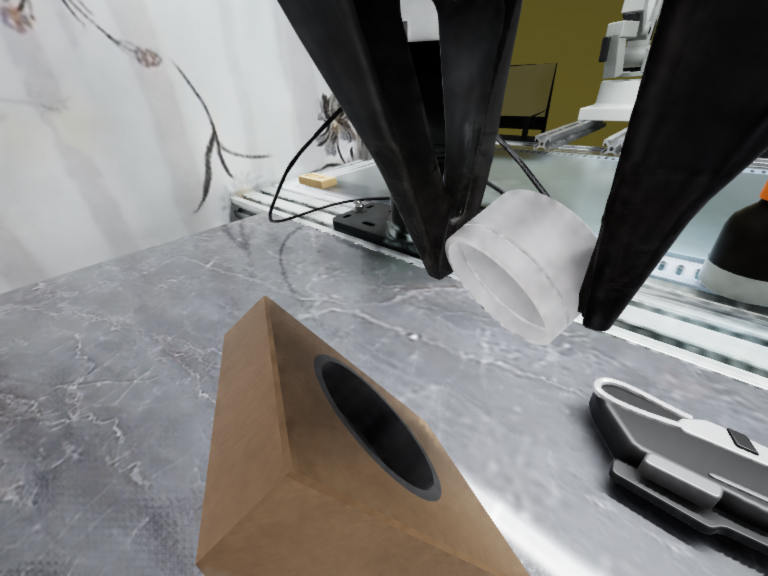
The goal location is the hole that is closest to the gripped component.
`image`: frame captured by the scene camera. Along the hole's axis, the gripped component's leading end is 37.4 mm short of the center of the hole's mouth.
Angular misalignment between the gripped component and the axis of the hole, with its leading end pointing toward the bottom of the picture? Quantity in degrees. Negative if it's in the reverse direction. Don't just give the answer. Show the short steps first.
Leading end at (492, 292)
10 mm back along its center line: (524, 263)
If it were straight, that would be at (523, 260)
The difference has a component of 2.7 px toward the bottom of the picture
At about 4.59 px/mm, that's 2.7 / 4.59 = 0.6 mm
Its back end leans asin(0.6 / 10) = 3° that way, so its leading end points toward the top of the picture
So: -3
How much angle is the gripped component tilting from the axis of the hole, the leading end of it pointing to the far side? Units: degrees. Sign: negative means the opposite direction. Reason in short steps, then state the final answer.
Leading end at (492, 292)
10 mm back along its center line: (524, 263)
If it were straight, that would be at (523, 260)
The difference has a component of 1.4 px to the far side
At about 1.57 px/mm, that's 1.4 / 1.57 = 0.9 mm
Its back end leans asin(0.9 / 10) = 5° that way, so its leading end points to the near side
So: -5
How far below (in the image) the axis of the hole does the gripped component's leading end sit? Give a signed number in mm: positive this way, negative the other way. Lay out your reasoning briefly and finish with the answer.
Leading end at (492, 292), hole at (377, 418)
Gap along the axis ≈ 37.4 mm
Pushed straight in, it lands at (372, 411)
Its miss has a component of 8.9 px toward the top of the picture
Scale that way ≈ 4.71 px/mm
Offset = 8.9 / 4.71 = 1.9 mm
So: -1.9
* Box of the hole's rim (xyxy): [321, 361, 433, 490]
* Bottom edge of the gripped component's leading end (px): (545, 345)
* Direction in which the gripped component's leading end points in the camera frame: [-0.76, 0.64, -0.09]
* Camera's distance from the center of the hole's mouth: 7.9 cm
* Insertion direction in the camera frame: [-0.71, 0.70, -0.02]
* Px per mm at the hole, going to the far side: 1.2
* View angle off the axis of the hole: 75°
